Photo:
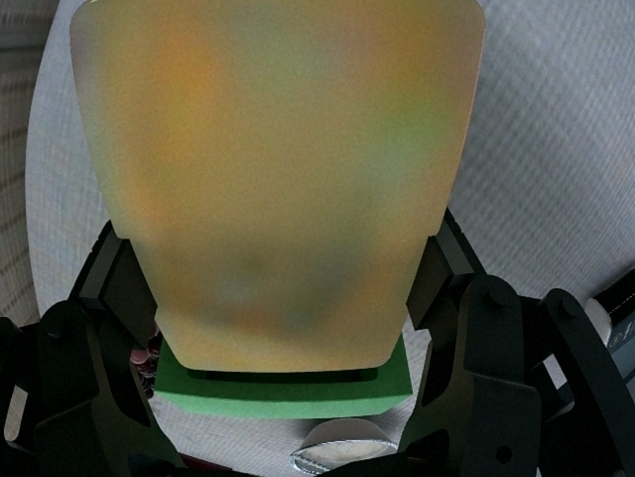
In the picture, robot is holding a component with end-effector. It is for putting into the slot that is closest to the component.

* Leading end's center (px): (282, 338)
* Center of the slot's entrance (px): (282, 344)
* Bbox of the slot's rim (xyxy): [186, 304, 379, 380]
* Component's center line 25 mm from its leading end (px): (279, 293)
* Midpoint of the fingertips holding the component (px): (275, 207)
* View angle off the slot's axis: 21°
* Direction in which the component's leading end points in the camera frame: [-0.04, 0.79, 0.61]
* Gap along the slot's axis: 10.7 mm
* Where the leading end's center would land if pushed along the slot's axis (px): (283, 348)
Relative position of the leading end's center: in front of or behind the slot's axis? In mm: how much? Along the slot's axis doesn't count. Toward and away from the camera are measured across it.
1.7 mm in front
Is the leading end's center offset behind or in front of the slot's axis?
In front
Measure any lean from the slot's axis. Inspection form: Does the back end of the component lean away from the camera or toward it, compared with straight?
The back end leans 11° away from the camera.
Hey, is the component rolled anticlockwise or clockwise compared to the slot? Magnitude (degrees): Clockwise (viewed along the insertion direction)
1° anticlockwise
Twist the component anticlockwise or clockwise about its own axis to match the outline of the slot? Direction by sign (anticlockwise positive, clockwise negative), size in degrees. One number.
-1
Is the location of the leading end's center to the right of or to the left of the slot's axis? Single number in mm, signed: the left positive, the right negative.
-0.4
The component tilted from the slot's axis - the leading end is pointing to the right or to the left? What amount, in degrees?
1° right
